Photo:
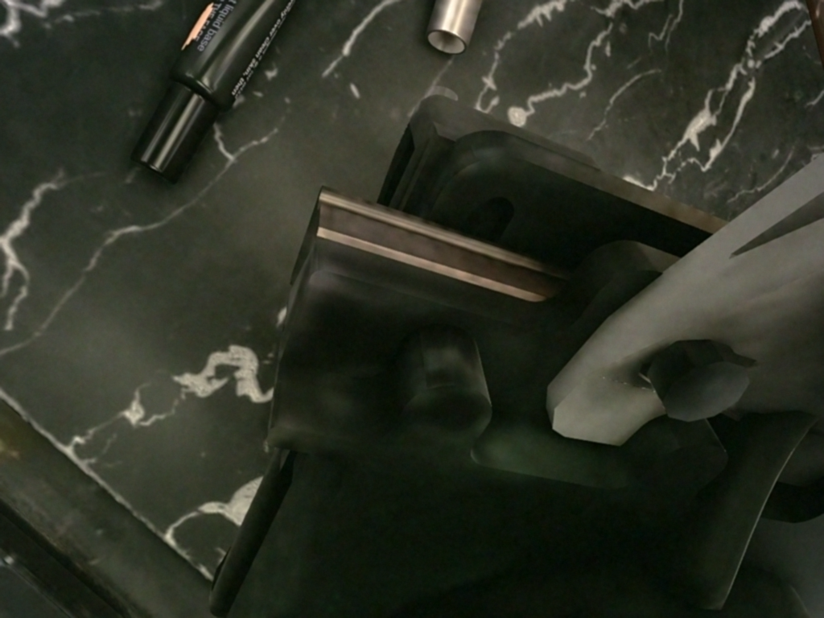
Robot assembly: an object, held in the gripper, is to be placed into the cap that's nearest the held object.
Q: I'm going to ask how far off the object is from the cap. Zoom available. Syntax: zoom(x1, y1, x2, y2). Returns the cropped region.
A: zoom(410, 20, 510, 120)
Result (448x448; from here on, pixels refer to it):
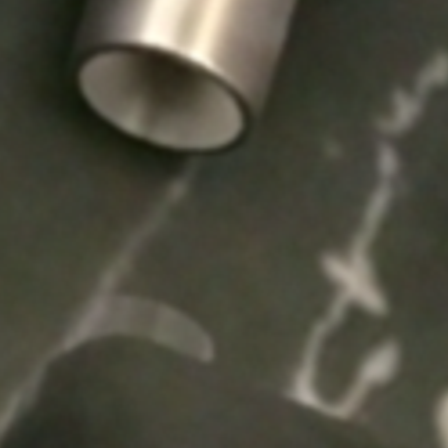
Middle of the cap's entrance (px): (160, 101)
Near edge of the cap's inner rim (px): (172, 59)
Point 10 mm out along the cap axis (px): (119, 235)
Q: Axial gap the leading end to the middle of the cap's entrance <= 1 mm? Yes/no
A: No
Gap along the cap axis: 16.5 mm
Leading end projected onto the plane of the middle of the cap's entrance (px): (208, 115)
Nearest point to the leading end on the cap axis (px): (92, 323)
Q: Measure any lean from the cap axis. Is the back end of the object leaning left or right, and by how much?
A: Right, 3°
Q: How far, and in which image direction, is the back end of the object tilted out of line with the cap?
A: 3° to the right
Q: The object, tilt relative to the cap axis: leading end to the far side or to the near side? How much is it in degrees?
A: Far side, 6 degrees
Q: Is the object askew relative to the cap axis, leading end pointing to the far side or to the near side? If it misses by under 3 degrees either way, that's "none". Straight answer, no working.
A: Far side
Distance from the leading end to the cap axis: 3.5 mm
